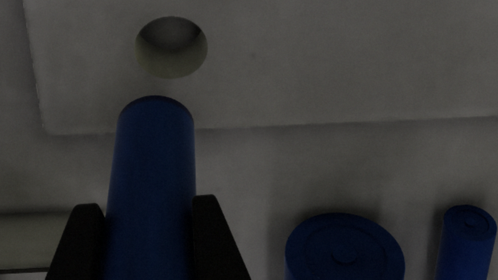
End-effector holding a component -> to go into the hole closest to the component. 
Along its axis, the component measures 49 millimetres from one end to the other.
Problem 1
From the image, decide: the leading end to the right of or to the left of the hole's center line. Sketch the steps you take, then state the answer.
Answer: Leading end at (155, 125), hole at (171, 48)
Gap along the axis ≈ 22.8 mm
Pushed straight in, it lands at (155, 65)
Its miss has a component of 16.2 px left
Scale that way ≈ 4.32 px/mm
Offset = 16.2 / 4.32 = 3.7 mm
Answer: left

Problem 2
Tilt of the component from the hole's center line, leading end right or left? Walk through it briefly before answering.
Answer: Leading end at (155, 125)
30 mm back along its center line: (150, 232)
If it were straight, that would be at (156, 233)
The difference has a component of 5.8 px left
At about 5.85 px/mm, that's 5.8 / 5.85 = 1.0 mm
Its back end leans asin(1.0 / 30) = 2° that way, so its leading end points right
Answer: right

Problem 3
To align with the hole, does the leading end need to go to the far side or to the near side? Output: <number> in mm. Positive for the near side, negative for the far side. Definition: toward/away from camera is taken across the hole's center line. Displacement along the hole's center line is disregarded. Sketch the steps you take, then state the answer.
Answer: Leading end at (155, 125), hole at (171, 48)
Gap along the axis ≈ 22.8 mm
Pushed straight in, it lands at (155, 65)
Its miss has a component of 16.4 px to the far side
Scale that way ≈ 3.65 px/mm
Offset = 16.4 / 3.65 = 4.5 mm
Answer: 4.5
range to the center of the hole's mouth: 16.7 cm
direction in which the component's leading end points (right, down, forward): [-0.01, -0.52, 0.86]
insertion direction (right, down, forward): [-0.05, -0.52, 0.85]
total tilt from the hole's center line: 2°
